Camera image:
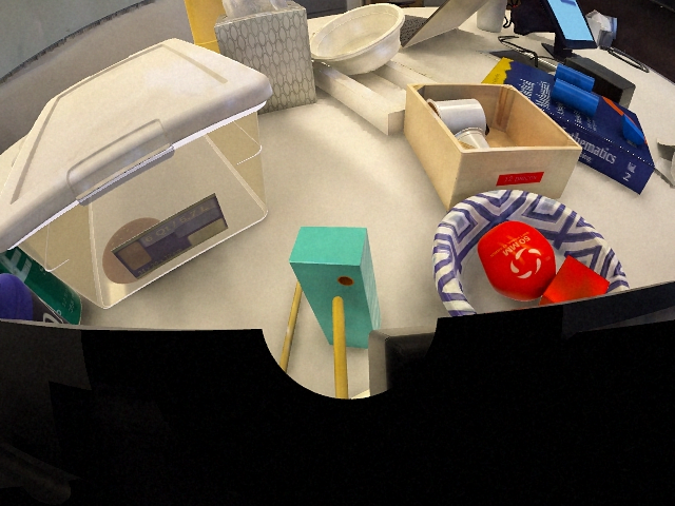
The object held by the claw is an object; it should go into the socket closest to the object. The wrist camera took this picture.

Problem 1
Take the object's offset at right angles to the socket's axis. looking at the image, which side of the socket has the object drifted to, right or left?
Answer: left

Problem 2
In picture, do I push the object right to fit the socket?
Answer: Yes

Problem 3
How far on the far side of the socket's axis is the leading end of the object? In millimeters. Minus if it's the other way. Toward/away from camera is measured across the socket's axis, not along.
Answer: 4.6

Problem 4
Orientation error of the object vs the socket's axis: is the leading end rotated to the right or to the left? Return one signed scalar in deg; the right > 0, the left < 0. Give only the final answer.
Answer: -13

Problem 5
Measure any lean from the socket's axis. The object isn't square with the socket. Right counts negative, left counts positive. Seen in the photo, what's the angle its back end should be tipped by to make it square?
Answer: 13°

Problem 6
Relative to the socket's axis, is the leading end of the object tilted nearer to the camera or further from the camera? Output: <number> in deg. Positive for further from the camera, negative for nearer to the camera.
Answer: 2
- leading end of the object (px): (337, 298)
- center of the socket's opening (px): (345, 281)
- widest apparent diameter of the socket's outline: 14 px
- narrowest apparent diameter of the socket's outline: 8 px
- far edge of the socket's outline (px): (344, 284)
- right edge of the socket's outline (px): (352, 282)
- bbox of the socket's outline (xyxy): [338, 276, 352, 284]
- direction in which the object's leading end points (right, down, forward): [-0.03, -0.78, 0.62]
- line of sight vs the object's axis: 60°
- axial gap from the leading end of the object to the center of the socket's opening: 6.5 mm
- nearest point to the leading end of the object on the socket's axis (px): (342, 294)
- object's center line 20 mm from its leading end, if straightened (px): (328, 341)
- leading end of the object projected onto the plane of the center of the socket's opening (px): (340, 285)
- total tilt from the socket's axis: 13°
